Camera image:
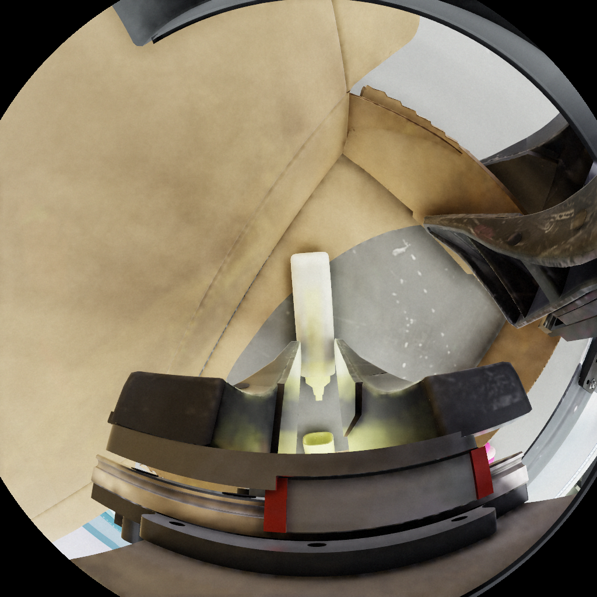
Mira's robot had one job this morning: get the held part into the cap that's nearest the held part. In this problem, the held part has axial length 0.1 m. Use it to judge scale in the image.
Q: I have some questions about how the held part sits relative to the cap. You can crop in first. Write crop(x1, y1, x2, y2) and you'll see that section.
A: crop(260, 350, 380, 470)
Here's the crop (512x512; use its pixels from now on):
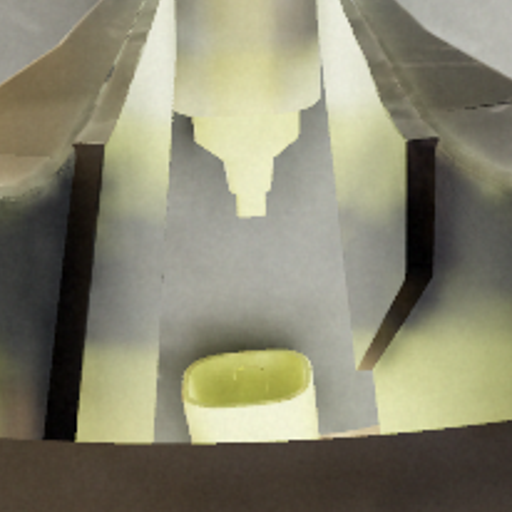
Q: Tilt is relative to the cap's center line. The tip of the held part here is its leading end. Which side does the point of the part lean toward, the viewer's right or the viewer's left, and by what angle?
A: The viewer's left, 4°
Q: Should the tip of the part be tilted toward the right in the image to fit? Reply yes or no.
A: yes
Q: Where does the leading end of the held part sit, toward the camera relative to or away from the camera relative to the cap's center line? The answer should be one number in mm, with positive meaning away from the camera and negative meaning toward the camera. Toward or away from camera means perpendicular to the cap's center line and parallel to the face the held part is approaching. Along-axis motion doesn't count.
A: -0.3
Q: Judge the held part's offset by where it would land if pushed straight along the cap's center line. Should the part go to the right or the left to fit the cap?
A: It should go to the left.
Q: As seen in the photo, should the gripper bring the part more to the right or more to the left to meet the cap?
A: It should bring it more to the left.
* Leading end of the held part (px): (251,214)
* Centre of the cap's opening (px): (246,378)
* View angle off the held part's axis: 56 degrees
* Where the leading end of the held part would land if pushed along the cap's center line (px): (275,374)
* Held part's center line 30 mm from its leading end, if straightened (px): (227,53)
